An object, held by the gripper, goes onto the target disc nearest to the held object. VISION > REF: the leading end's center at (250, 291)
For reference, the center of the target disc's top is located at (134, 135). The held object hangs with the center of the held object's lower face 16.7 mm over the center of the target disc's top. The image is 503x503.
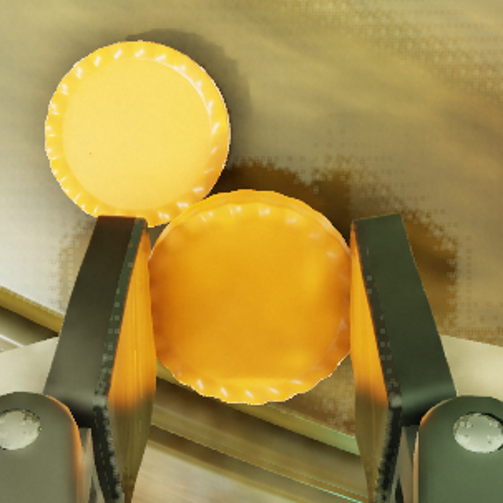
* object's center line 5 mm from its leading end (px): (250, 305)
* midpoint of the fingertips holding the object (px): (250, 274)
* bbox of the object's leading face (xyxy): [145, 188, 357, 382]
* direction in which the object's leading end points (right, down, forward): [0.00, -0.24, 0.97]
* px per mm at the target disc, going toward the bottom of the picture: 5.9
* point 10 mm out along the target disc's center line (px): (124, 137)
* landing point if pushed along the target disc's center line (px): (251, 267)
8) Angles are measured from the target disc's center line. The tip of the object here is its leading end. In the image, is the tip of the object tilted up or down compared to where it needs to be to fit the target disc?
up
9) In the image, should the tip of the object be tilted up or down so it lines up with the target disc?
down
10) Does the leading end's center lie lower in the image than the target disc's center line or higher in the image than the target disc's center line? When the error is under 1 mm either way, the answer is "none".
lower
